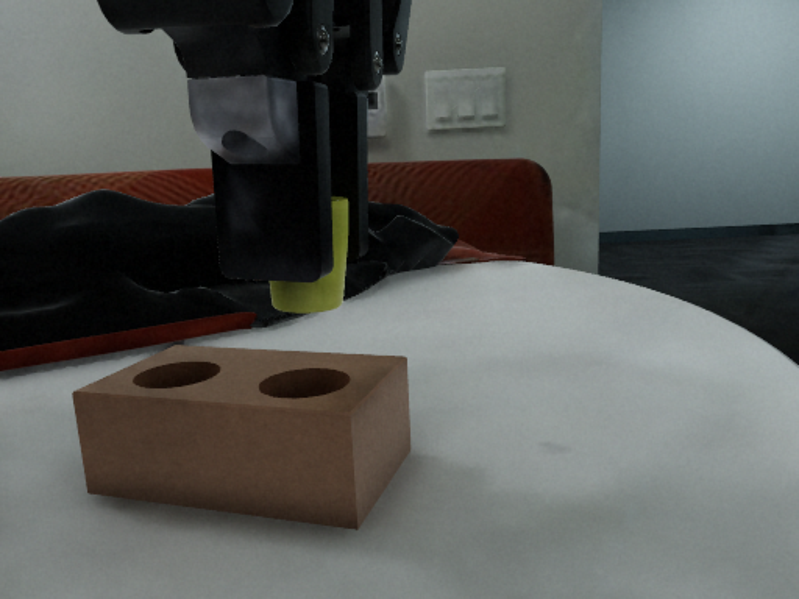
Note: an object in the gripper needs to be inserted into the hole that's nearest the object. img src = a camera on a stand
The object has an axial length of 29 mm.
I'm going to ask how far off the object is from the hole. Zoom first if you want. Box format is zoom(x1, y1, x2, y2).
zoom(230, 270, 400, 440)
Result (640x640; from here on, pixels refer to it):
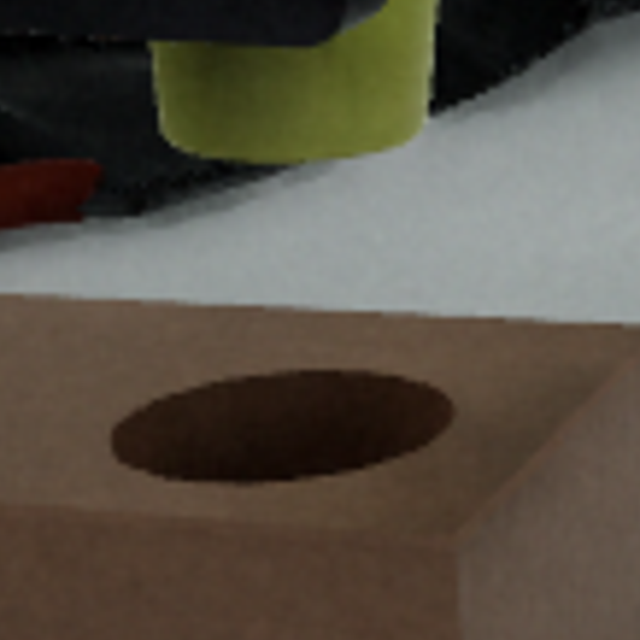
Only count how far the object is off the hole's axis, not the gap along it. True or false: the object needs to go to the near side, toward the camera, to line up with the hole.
True
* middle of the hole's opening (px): (283, 423)
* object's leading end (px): (294, 134)
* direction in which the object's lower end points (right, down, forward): [-0.01, 0.97, 0.23]
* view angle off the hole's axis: 71.3°
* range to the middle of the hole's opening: 15.0 cm
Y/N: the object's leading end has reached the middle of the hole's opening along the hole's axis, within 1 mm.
no
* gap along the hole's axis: 16.4 mm
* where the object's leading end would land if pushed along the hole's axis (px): (314, 396)
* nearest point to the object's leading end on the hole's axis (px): (262, 153)
